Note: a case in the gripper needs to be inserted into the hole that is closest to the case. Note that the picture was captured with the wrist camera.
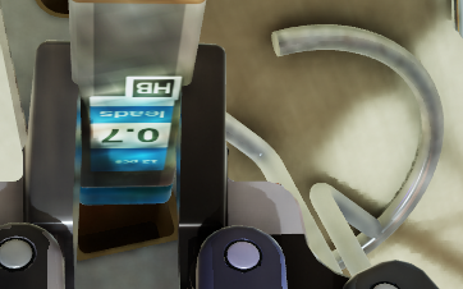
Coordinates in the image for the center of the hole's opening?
[122, 216]
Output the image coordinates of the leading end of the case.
[123, 182]
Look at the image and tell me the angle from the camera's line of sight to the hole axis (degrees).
24 degrees
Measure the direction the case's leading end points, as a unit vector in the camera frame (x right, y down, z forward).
[-0.14, 0.46, 0.88]
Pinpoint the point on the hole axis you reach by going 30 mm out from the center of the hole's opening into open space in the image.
[127, 154]
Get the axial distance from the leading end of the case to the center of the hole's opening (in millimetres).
21 mm
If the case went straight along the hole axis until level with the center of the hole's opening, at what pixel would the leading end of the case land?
[120, 223]
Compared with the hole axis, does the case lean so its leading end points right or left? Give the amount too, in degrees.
0 degrees
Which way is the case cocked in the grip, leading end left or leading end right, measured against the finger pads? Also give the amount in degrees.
Left, 1 degree
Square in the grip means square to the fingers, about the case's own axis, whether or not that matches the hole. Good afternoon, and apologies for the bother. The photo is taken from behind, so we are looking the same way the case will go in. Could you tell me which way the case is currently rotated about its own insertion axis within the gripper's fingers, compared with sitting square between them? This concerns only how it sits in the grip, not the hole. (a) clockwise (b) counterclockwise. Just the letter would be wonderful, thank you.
b
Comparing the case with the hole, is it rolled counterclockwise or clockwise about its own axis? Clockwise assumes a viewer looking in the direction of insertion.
Clockwise
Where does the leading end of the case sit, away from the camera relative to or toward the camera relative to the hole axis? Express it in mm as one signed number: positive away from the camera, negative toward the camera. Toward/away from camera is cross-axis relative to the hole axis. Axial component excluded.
-2
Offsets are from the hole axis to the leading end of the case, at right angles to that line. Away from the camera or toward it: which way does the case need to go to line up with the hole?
away
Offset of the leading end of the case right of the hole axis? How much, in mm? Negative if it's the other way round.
0
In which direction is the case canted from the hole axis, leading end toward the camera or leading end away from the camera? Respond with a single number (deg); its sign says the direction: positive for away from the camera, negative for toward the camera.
2
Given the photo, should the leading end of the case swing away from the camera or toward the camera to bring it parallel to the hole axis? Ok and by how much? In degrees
Toward, 2 degrees
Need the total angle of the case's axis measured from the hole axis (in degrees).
2 degrees
